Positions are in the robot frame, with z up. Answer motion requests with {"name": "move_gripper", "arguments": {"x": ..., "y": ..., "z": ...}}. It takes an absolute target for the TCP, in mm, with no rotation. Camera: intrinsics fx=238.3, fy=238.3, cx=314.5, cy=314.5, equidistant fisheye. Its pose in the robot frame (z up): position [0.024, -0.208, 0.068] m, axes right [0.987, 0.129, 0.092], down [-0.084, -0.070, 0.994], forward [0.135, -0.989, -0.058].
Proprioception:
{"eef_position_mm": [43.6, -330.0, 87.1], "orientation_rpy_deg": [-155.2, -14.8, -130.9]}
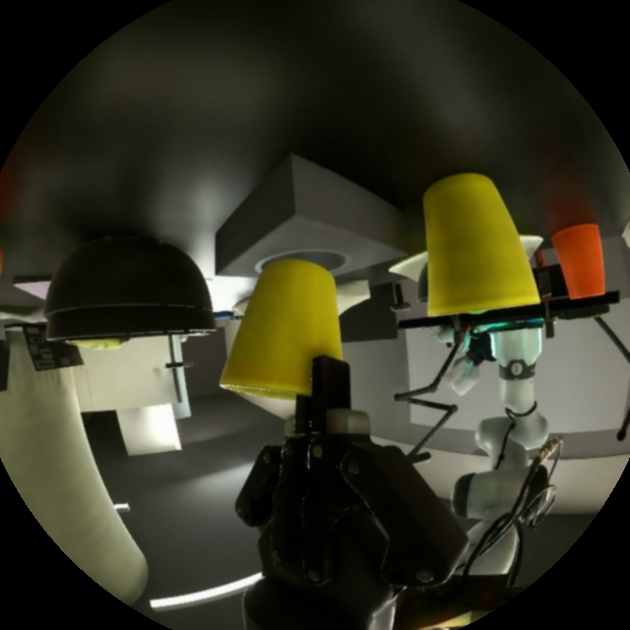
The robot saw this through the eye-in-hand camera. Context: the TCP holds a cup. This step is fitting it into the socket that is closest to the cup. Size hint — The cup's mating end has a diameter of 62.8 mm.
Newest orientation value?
[-155.2, -14.8, -130.9]
